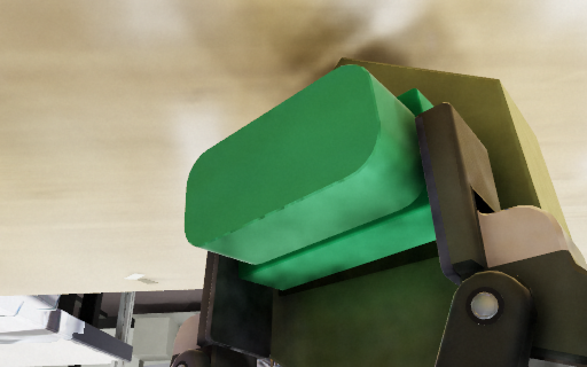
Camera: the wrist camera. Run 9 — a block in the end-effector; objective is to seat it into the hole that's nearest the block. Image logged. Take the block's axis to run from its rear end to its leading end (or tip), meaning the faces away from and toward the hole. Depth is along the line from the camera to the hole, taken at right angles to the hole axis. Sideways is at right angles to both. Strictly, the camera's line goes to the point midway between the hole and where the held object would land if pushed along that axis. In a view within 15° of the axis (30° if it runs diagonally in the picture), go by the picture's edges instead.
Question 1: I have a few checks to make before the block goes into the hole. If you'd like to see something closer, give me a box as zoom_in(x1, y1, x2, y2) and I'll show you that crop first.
zoom_in(200, 0, 560, 360)
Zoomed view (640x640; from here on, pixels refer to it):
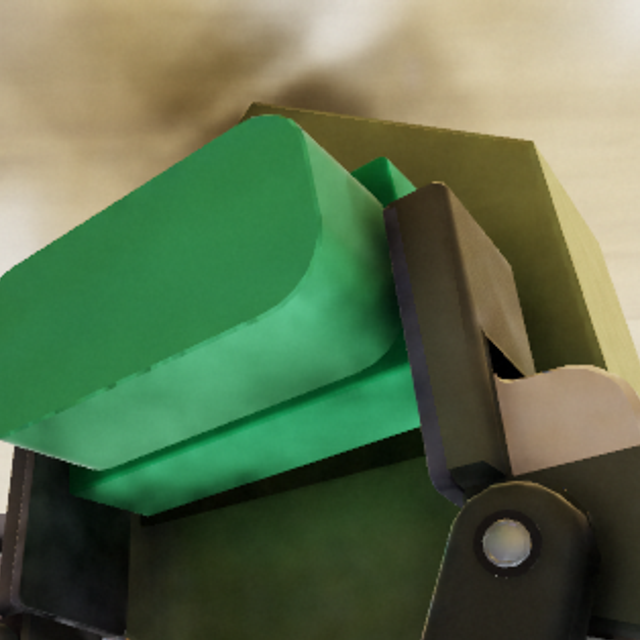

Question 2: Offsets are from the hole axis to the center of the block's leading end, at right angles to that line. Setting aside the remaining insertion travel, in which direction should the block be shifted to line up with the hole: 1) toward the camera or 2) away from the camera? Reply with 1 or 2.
2

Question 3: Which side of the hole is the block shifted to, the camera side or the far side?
The camera side, 1.7 mm.

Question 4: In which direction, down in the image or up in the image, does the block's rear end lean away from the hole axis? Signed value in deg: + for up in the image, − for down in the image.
-1

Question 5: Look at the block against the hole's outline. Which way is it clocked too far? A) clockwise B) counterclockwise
B

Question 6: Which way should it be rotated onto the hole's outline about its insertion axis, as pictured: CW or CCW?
CW
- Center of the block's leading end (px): [283, 375]
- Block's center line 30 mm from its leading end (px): [162, 310]
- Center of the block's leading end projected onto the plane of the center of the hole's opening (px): [297, 384]
